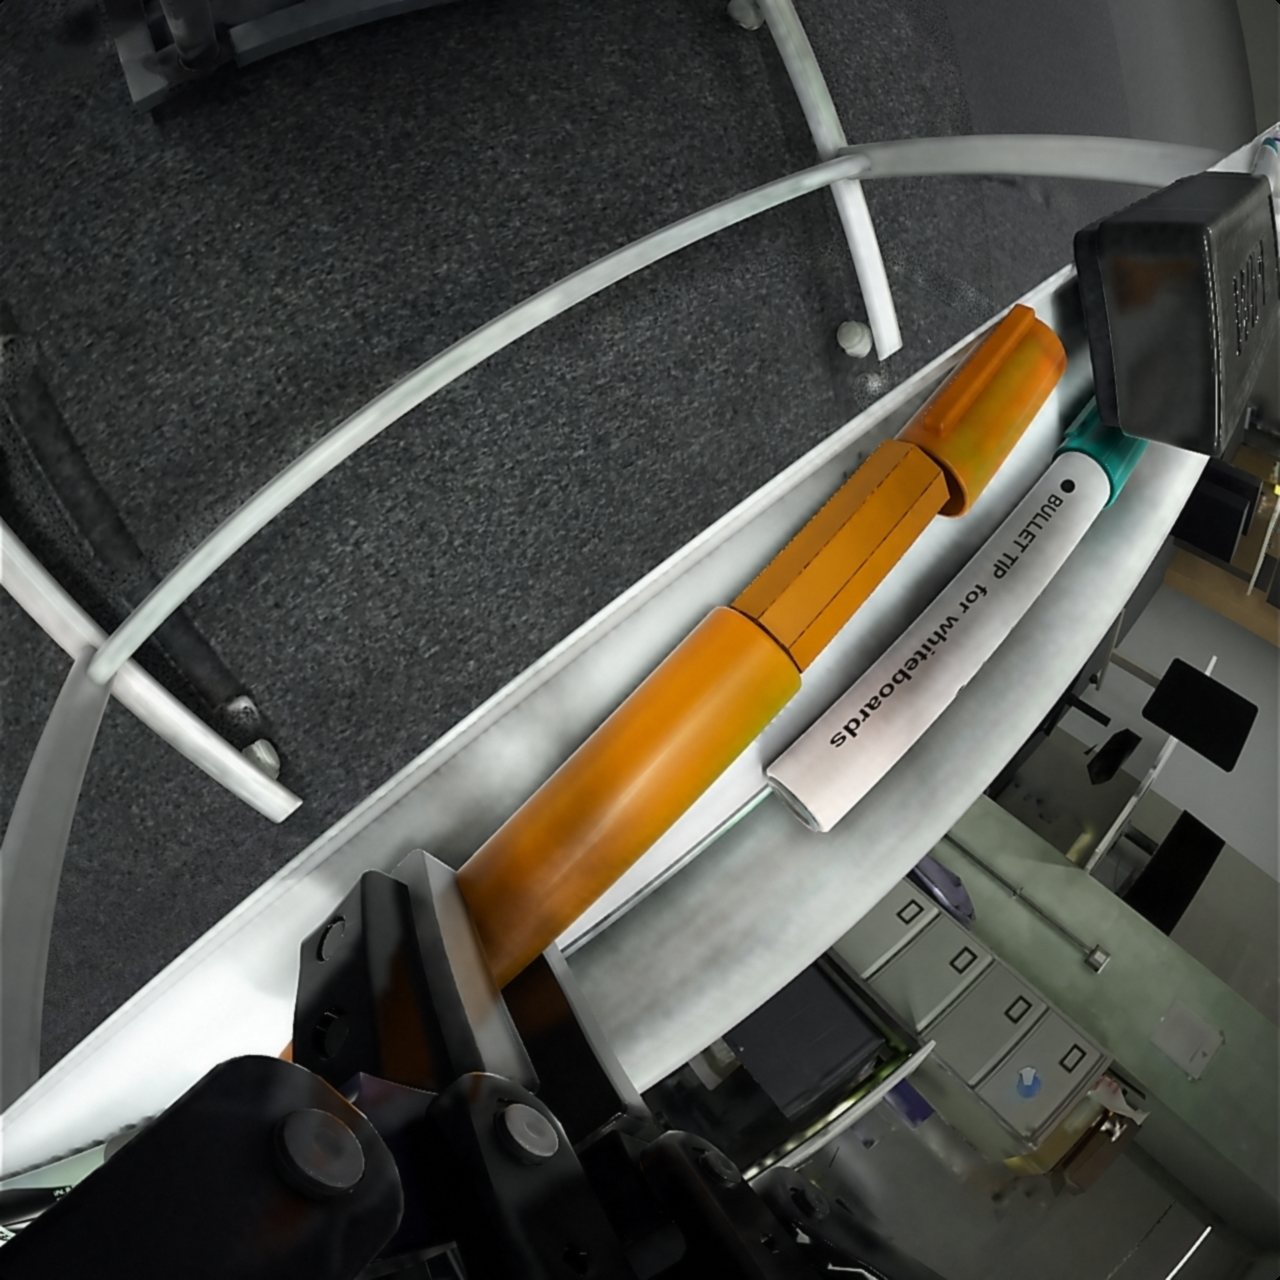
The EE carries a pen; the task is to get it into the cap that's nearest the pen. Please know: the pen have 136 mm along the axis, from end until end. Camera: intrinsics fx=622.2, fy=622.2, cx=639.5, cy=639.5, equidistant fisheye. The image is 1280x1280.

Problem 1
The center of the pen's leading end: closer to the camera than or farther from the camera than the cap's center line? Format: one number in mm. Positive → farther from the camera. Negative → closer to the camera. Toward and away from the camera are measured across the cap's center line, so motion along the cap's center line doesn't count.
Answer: -2.5
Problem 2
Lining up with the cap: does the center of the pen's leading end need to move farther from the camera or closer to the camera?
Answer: farther
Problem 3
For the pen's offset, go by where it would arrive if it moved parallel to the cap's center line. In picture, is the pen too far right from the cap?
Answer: No
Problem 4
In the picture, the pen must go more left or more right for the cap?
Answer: More right
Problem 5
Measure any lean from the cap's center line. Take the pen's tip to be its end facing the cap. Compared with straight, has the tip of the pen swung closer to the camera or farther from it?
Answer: farther
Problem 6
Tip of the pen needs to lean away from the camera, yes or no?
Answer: No
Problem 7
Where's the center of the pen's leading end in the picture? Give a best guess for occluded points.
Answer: x=911, y=474
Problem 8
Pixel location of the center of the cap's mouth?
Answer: x=925, y=481
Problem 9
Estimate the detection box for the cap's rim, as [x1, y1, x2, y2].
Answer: [888, 444, 964, 515]
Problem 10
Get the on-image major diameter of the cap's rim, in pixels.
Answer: 94
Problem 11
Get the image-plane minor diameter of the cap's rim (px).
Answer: 45
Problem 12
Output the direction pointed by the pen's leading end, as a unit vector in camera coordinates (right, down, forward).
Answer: [0.69, -0.71, 0.11]
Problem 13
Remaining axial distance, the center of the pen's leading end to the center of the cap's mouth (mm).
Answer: 2.3 mm
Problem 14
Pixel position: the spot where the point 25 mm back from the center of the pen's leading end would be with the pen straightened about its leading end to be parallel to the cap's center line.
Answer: x=810, y=591
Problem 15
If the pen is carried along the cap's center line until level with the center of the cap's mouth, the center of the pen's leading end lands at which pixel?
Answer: x=919, y=465
